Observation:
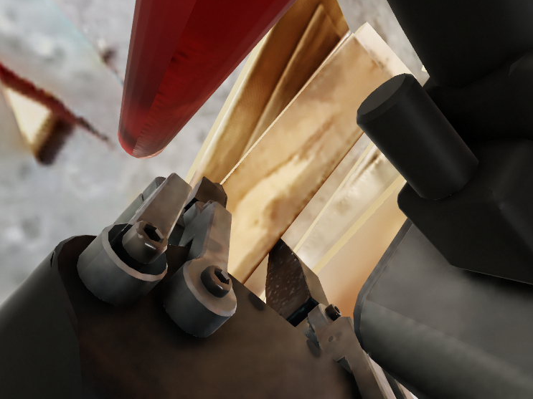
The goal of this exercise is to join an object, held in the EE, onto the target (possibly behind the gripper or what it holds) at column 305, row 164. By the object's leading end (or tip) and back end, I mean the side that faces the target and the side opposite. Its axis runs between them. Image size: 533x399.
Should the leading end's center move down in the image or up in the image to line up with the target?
up
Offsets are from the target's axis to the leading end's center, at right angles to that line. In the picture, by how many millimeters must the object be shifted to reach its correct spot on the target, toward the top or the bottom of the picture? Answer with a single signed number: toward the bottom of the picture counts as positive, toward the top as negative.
-5.4 mm
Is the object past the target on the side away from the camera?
No
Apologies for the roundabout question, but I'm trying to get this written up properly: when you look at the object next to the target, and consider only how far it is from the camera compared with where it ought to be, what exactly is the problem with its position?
It's too close to the camera
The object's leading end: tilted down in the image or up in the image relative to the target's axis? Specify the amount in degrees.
1° down
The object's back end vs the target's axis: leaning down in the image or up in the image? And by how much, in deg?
1° up
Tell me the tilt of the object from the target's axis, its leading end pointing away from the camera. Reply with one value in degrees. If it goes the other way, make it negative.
-1
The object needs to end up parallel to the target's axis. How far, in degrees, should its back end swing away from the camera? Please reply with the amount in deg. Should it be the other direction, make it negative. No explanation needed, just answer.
-1
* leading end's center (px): (278, 178)
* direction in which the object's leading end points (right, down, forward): [-0.39, 0.04, 0.92]
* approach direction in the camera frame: [-0.38, 0.01, 0.93]
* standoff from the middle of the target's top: 11.3 mm
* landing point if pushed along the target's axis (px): (271, 179)
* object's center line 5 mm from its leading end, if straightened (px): (282, 177)
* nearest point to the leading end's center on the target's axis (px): (314, 162)
